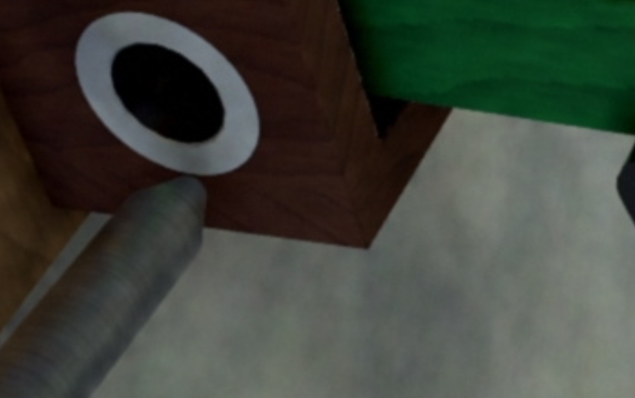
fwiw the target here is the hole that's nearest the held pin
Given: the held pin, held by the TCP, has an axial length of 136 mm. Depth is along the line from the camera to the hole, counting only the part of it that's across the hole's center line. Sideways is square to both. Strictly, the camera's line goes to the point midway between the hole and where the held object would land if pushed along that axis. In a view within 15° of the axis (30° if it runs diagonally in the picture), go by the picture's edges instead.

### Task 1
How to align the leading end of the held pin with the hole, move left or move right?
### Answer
Left

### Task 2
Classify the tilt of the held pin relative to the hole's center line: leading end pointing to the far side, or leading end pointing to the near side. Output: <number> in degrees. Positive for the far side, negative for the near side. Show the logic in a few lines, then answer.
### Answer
If it were straight, the held pin would be seen about 54° from end-on
It's seen about 38° from end-on
Its back end leans 54 - 38 = 16° to the near side, so its leading end points to the far side
Answer: 16

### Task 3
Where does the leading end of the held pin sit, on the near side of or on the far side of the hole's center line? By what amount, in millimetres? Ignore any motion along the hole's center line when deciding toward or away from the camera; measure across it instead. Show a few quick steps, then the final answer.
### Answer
Leading end at [191, 190], hole at [166, 94]
Gap along the axis ≈ 3.2 mm
Pushed straight in, it lands at [205, 170]
Its miss has a component of 38.4 px to the far side
Scale that way ≈ 5.96 px/mm
Offset = 38.4 / 5.96 = 6.4 mm
Answer: Far side, 6.4 mm
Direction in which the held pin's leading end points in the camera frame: [0.45, -0.44, 0.78]
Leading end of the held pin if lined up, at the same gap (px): [151, 113]
